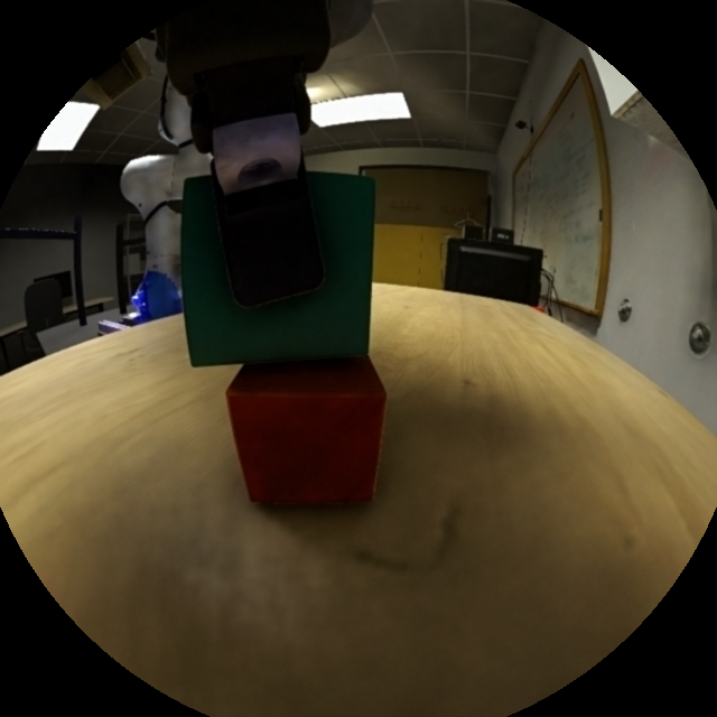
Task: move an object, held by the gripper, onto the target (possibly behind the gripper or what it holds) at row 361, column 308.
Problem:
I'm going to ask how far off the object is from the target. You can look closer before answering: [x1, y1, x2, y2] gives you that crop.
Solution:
[120, 150, 470, 500]
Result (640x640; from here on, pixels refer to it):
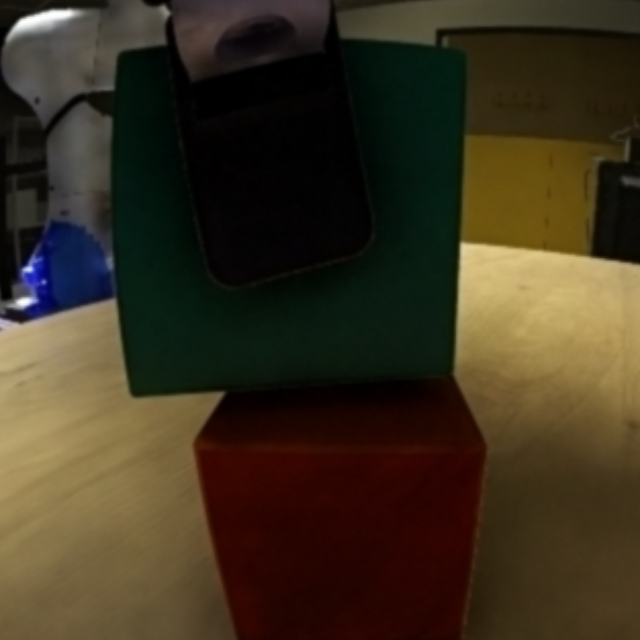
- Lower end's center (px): (291, 344)
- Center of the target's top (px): (343, 386)
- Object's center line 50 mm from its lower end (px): (290, 82)
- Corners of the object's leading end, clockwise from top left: (190, 325), (392, 313), (457, 377), (128, 400)
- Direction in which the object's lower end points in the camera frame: [-0.03, 0.94, 0.33]
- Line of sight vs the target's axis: 69.0°
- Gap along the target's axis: 2 mm
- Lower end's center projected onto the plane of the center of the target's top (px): (291, 352)

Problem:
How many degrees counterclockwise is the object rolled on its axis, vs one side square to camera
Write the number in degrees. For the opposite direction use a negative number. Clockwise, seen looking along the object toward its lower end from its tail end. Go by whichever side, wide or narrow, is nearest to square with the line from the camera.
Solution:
-0.6

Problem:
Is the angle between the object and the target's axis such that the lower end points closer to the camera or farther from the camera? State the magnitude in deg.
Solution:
Closer, 1.1°

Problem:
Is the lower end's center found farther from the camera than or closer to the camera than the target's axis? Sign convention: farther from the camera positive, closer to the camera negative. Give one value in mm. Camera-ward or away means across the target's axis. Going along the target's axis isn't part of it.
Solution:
19

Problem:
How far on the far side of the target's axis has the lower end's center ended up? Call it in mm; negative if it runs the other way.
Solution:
19

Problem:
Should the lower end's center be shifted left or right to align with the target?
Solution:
Right

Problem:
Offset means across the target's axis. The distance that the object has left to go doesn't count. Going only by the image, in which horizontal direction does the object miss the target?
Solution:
Leftward

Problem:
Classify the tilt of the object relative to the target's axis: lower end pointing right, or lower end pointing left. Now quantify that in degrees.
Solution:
Right, 1.2°

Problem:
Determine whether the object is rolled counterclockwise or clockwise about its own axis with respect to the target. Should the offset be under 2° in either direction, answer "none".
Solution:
Counterclockwise

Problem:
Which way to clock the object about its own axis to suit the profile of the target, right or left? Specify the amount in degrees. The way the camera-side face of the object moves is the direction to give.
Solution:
Left, 8.9°
